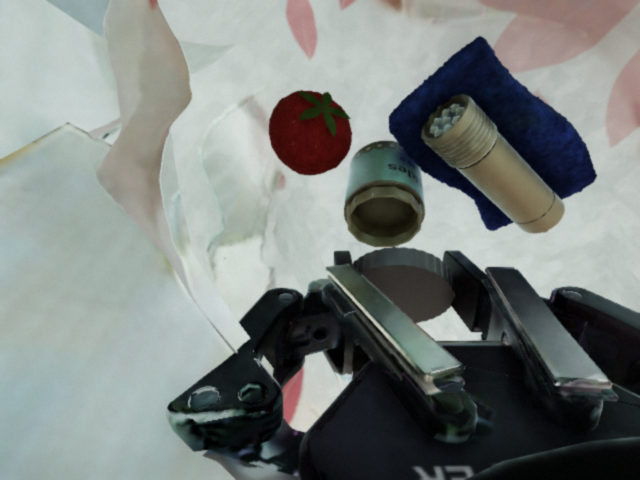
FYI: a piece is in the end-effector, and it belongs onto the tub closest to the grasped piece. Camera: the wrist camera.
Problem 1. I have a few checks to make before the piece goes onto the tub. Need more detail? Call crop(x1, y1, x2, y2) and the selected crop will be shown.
crop(290, 160, 520, 390)
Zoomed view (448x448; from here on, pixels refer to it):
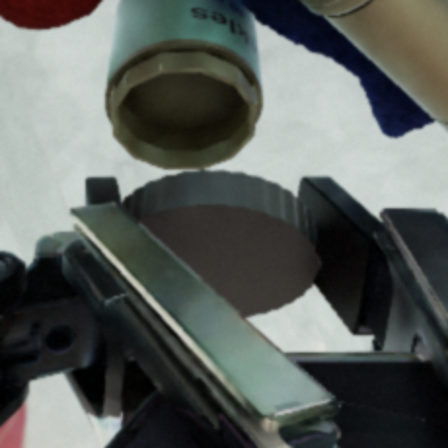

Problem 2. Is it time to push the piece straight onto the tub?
Not yet. Move the piece 7.1 mm left and 3.7 mm to the far side. Then guide it straight on.

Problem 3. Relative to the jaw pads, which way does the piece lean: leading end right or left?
Right
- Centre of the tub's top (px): x=182, y=123
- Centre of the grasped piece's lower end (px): x=210, y=234
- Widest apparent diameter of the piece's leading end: 205 px
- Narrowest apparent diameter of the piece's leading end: 118 px
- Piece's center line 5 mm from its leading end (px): x=210, y=251
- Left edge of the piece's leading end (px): x=111, y=231
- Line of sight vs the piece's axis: 54 deg
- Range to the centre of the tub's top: 20.0 cm
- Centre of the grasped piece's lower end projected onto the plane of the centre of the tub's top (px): x=207, y=114
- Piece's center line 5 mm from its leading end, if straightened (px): x=210, y=251
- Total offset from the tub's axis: 8.1 mm
